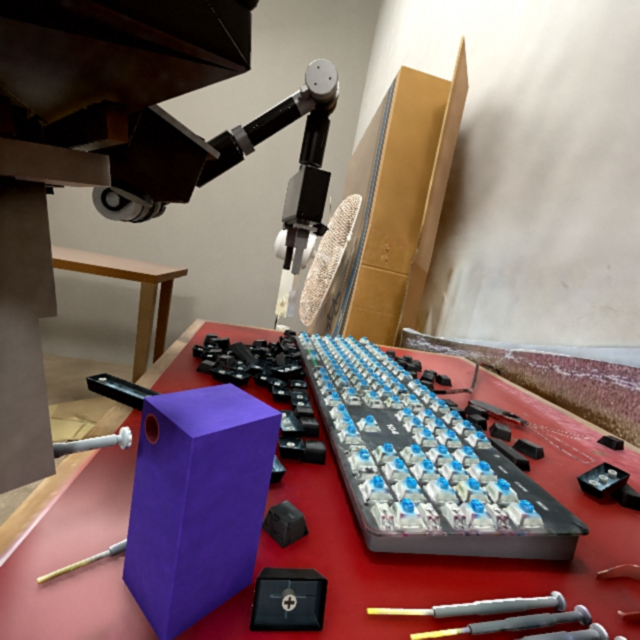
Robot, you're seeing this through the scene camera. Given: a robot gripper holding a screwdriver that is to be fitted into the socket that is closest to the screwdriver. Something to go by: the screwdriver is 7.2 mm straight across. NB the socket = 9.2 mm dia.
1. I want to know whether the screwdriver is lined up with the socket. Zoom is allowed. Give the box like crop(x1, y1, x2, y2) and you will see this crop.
crop(30, 380, 190, 540)
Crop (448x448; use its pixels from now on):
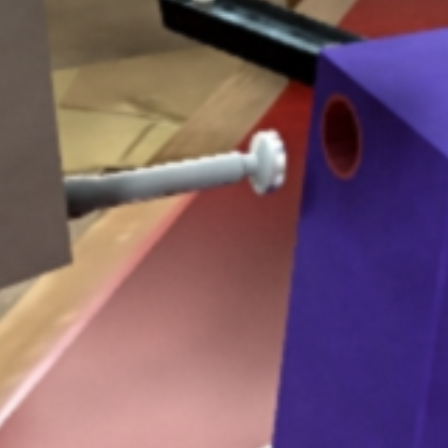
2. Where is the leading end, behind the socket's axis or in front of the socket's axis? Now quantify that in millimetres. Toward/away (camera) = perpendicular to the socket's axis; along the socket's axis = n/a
behind, 3 mm
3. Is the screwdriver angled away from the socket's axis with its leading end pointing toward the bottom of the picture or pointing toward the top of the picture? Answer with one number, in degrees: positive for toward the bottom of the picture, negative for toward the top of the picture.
3
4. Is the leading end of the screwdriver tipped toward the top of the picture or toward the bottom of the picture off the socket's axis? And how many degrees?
down, 3°
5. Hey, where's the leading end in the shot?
(276, 160)
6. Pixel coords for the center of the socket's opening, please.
(340, 136)
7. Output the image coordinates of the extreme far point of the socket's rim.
(324, 140)
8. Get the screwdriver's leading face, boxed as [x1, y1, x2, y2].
[265, 130, 288, 190]
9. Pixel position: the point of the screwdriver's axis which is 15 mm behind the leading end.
(134, 186)
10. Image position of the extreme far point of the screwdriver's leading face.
(265, 163)
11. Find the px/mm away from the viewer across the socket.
3.8
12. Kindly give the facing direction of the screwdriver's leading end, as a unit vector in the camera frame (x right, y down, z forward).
[0.66, 0.05, 0.75]
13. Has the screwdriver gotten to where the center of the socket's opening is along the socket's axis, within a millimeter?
no
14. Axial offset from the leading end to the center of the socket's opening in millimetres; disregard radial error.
7 mm
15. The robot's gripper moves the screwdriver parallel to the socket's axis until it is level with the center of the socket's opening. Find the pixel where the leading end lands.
(330, 147)
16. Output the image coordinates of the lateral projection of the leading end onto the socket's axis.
(286, 148)
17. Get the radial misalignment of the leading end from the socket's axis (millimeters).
3 mm
